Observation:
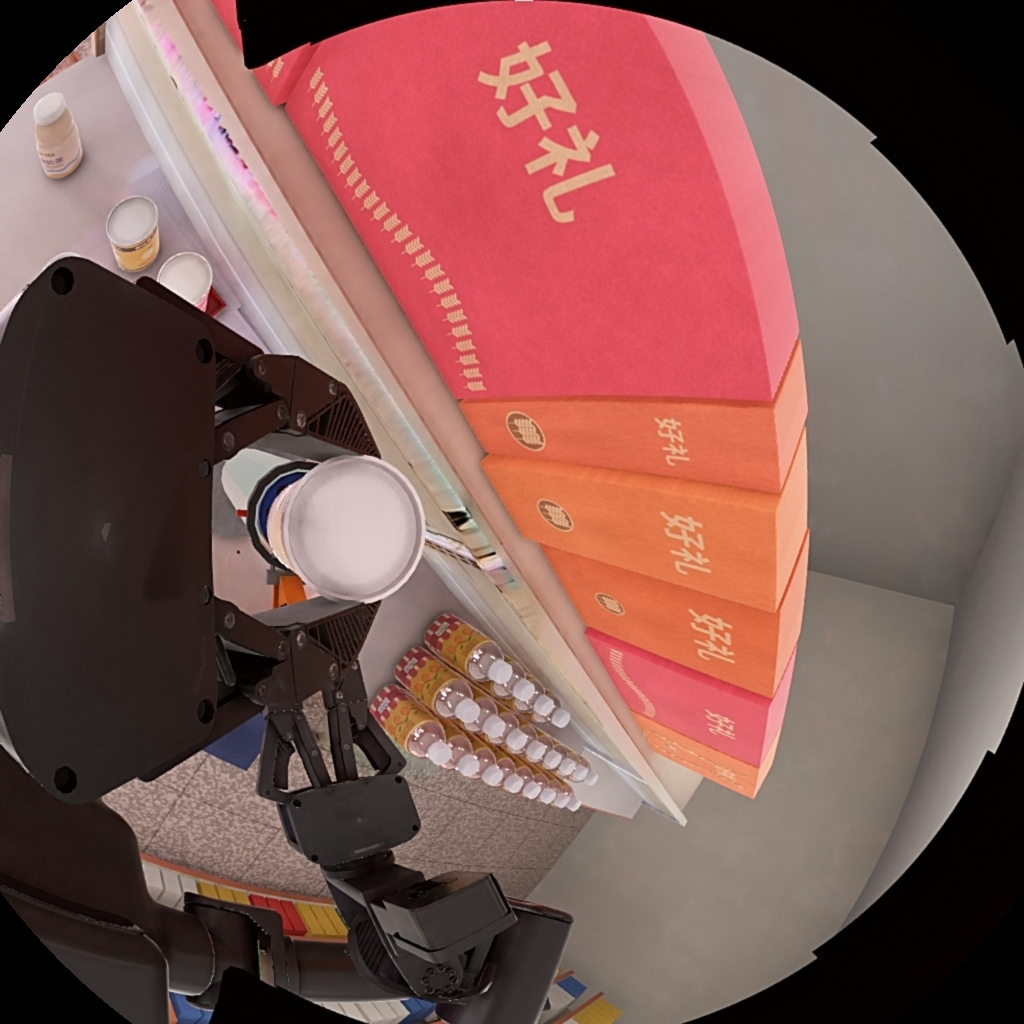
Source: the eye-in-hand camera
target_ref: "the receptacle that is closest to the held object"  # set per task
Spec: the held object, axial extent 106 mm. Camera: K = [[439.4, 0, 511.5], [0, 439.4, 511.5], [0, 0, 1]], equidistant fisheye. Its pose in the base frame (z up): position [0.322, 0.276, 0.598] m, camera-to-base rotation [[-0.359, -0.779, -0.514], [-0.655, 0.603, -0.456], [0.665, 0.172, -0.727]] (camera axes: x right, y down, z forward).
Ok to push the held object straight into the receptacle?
Not yet. Tilt the held object's tail end 5 deg to the right and 12 deg toward the bottom of the picture, pivoting on its leading end. Move the held object 0.5 mm toward the top of the picture. Then guide it straight in.
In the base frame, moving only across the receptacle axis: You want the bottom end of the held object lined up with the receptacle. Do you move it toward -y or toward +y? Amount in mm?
+y, 0.1 mm
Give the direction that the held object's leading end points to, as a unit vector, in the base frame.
[-0.23, 0.03, -0.97]
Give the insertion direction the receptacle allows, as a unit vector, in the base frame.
[0.00, 0.00, -1.00]
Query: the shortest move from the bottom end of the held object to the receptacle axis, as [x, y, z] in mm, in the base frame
[0.7, 0.1, 0.0]
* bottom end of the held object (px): (313, 527)
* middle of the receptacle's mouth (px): (301, 517)
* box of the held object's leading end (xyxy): [267, 478, 359, 575]
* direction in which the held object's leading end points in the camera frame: [-0.58, 0.02, 0.81]
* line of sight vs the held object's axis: 10 deg
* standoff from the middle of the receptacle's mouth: 29.7 mm
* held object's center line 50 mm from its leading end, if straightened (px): (340, 546)
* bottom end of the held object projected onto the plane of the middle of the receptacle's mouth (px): (302, 518)
